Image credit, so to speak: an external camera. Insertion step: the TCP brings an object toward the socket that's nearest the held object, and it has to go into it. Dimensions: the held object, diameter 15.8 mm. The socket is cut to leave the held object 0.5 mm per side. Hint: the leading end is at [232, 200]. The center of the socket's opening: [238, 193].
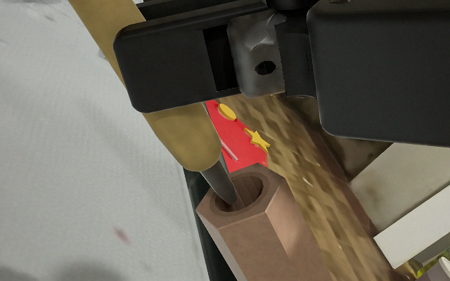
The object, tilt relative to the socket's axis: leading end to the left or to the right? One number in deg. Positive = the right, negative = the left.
4
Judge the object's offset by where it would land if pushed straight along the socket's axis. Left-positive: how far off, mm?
3 mm
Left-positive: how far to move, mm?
-3 mm
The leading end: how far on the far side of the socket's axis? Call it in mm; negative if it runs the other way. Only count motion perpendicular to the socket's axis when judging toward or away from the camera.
-2
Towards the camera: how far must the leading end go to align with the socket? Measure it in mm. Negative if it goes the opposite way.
-2
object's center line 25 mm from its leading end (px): [192, 140]
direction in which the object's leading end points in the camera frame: [0.47, 0.75, 0.47]
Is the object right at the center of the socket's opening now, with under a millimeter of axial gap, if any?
yes
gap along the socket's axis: 1 mm
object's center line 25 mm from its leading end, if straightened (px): [198, 137]
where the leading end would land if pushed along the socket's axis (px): [233, 201]
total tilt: 4°
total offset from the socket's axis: 4 mm
